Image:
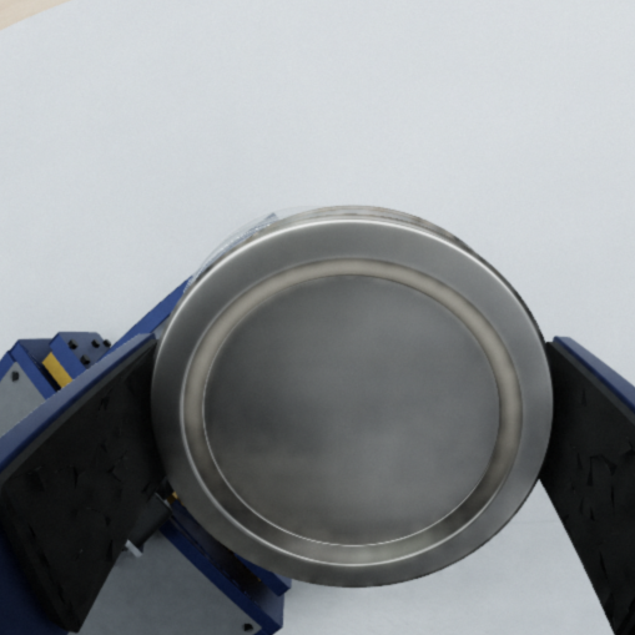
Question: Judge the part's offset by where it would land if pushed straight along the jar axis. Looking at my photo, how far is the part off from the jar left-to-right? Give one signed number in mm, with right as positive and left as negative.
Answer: +12.4 mm

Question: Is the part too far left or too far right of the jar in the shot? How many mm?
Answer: Right, 12.4 mm

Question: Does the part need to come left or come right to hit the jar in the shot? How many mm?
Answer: Left, 12.4 mm

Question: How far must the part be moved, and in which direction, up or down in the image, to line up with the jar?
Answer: 7.9 mm up

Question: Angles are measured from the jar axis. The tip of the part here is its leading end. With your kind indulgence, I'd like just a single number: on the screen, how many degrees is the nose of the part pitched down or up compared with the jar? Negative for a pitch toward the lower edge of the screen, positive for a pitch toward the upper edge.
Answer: +11°

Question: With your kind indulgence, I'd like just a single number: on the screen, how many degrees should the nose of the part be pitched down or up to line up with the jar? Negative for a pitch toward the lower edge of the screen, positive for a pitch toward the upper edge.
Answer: -11°

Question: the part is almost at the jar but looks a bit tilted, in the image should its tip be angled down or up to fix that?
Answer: its tip should be angled down.
